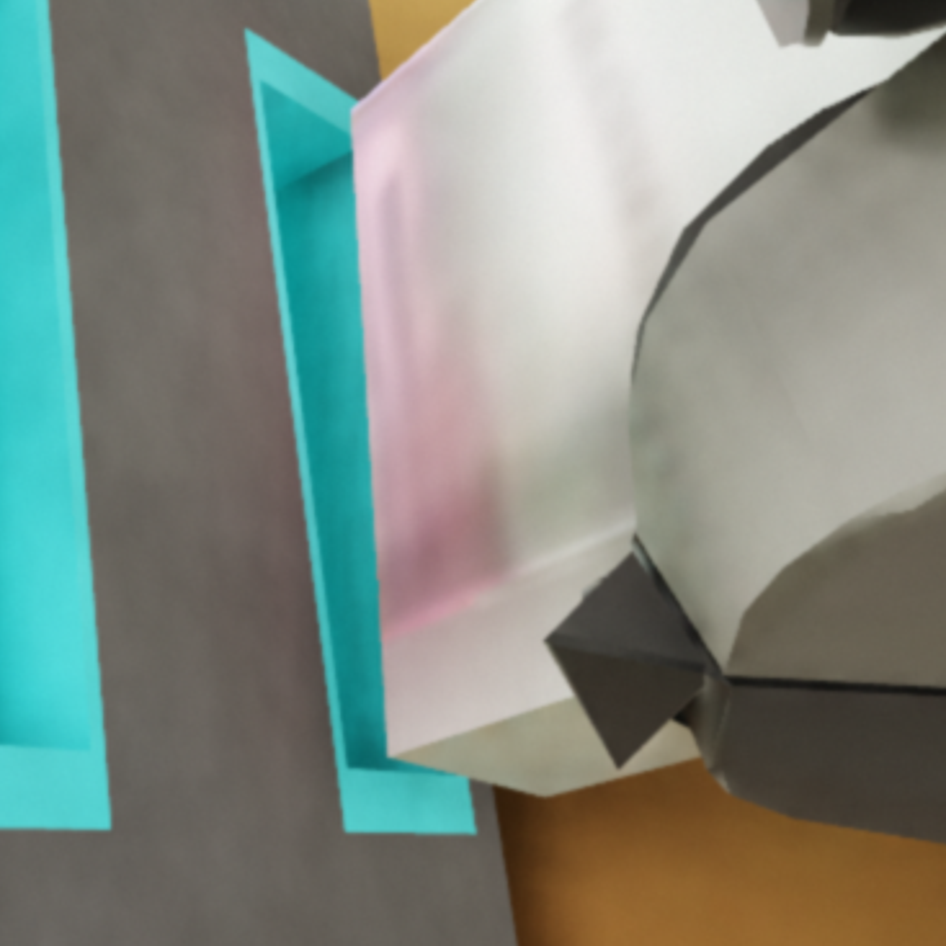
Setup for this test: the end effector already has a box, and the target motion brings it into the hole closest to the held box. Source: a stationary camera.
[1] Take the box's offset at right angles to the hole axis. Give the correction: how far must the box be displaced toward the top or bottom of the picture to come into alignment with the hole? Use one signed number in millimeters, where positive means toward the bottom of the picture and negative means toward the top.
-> -3.4 mm

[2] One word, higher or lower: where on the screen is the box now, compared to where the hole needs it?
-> lower

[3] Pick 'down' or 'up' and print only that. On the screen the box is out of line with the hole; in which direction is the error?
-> down

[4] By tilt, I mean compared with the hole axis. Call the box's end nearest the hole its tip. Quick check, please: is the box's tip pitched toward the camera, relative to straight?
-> No

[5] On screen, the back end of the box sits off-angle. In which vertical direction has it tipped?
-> Up

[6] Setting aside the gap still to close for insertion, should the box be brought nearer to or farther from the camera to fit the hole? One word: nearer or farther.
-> nearer

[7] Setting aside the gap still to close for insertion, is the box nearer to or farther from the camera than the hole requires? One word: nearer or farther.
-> farther

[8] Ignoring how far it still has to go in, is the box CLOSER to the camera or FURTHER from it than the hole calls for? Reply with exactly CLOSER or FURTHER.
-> FURTHER

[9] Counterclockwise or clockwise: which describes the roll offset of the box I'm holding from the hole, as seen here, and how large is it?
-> Clockwise, 11°.

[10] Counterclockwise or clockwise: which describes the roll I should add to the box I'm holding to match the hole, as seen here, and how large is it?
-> Counterclockwise, 11°.
